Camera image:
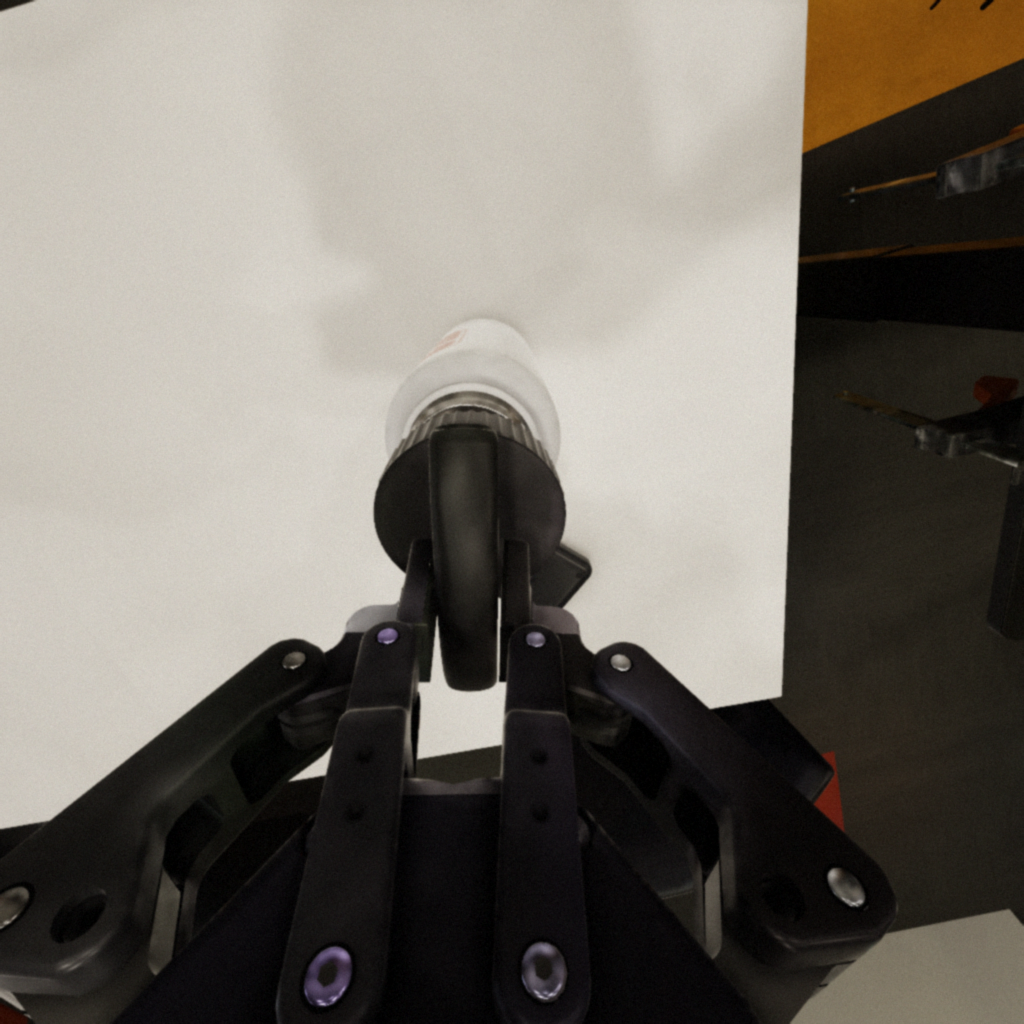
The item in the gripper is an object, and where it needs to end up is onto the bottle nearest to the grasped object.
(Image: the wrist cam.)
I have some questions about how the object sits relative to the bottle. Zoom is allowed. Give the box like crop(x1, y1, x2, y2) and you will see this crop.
crop(350, 320, 730, 700)
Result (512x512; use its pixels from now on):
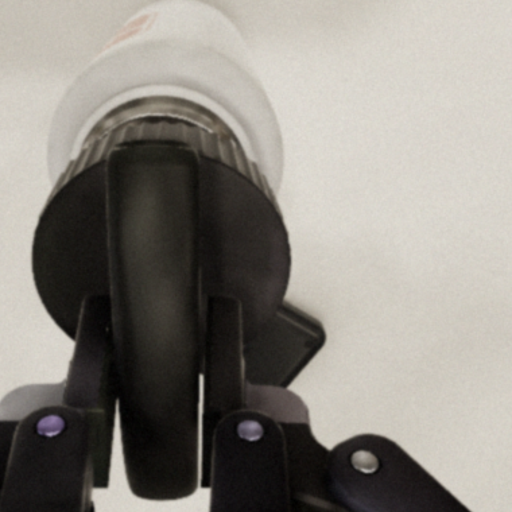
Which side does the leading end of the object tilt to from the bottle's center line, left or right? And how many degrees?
left, 2°
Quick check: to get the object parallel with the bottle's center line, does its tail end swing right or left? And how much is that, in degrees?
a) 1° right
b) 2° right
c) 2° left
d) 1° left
c
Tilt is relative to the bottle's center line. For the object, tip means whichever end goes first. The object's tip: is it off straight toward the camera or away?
Toward, by 4°.
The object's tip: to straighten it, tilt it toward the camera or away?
Away, by 4°.
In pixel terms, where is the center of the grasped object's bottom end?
(164, 232)
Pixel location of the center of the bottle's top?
(160, 198)
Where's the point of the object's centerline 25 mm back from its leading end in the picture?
(162, 277)
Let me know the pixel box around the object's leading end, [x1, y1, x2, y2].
[48, 120, 279, 325]
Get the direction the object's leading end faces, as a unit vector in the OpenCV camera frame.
[-0.05, -0.51, 0.86]
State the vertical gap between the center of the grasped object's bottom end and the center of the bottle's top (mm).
26.8 mm
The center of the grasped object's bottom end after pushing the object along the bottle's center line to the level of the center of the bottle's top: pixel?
(168, 199)
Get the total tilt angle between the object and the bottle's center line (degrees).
5°
